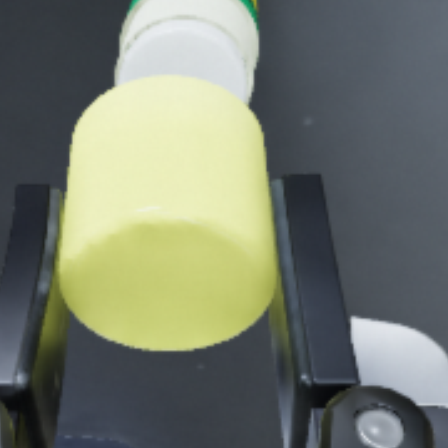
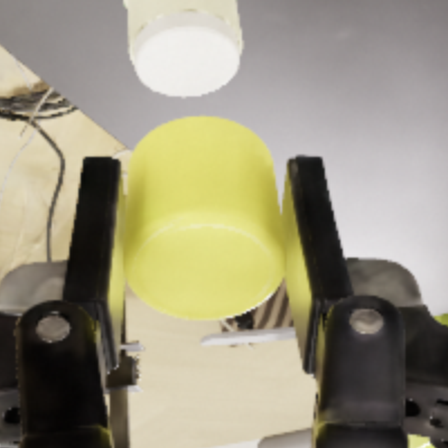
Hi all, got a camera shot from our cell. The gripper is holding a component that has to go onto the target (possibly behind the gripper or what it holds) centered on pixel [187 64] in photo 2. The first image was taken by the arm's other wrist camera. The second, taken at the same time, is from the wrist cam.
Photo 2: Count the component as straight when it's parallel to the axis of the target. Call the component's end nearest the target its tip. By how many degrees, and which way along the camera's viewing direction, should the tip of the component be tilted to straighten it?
16° toward the camera
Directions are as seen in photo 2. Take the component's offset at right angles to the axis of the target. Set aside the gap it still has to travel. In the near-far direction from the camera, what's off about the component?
It's too far from the camera.
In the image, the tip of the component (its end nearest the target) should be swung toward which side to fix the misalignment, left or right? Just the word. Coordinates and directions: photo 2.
left
